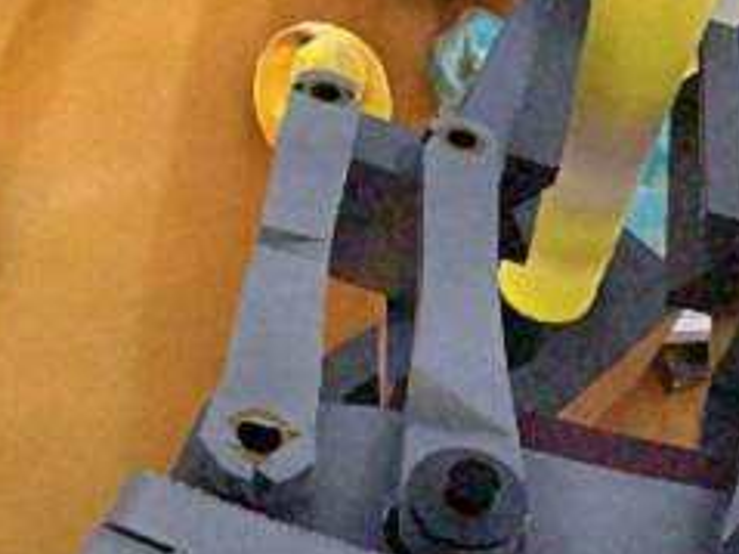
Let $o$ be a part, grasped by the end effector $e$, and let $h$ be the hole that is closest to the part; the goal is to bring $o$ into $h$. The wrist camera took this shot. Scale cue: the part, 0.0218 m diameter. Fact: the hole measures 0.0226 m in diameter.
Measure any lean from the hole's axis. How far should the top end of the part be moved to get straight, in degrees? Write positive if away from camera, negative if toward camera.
-7°
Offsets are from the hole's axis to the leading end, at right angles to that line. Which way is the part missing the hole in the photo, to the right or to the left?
It's missing it to the right.
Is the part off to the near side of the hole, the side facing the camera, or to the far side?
far
